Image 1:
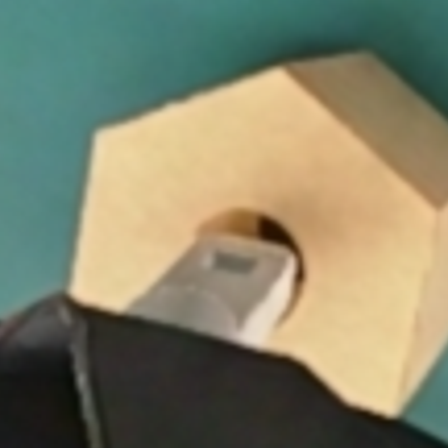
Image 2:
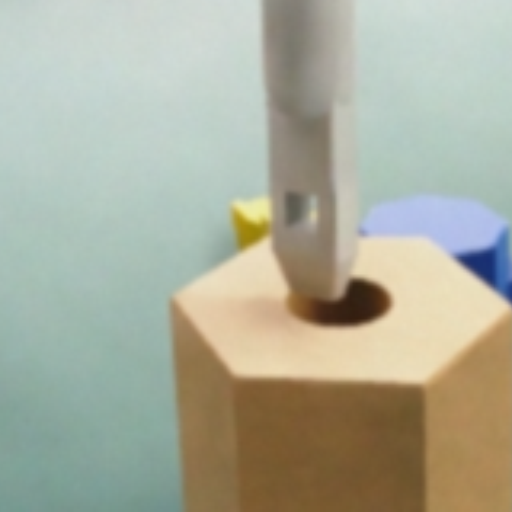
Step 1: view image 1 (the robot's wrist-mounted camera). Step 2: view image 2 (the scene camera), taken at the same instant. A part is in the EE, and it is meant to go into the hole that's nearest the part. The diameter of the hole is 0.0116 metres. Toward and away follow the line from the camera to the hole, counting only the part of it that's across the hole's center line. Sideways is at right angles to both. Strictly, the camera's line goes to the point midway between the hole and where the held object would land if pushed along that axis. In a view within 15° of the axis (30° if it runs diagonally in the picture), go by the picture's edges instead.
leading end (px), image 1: (256, 252)
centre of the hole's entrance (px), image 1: (242, 272)
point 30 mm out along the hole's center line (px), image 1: (108, 353)
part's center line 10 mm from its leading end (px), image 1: (226, 290)
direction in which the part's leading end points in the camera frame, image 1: [0.37, -0.19, 0.91]
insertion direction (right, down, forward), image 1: [0.42, -0.05, 0.91]
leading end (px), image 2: (316, 295)
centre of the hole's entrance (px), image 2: (338, 300)
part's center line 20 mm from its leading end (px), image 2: (311, 113)
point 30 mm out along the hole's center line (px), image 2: (329, 37)
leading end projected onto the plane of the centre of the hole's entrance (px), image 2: (316, 306)
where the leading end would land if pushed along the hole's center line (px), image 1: (261, 249)
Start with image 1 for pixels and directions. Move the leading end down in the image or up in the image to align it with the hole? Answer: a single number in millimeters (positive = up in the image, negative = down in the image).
-0.9
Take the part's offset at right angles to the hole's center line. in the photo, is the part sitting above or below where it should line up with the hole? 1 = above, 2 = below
1
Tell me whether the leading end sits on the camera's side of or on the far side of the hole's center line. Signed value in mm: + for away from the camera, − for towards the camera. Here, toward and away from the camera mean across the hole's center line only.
-2.6
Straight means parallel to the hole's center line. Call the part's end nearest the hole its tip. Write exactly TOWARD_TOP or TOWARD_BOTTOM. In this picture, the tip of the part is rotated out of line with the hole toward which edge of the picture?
TOWARD_TOP
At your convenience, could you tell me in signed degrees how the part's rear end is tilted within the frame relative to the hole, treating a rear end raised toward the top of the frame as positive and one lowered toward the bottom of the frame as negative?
-8.3°
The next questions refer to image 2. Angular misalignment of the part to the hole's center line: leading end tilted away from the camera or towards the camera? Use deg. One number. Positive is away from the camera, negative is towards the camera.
-8.4
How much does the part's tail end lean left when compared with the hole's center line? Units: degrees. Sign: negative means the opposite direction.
-0.6
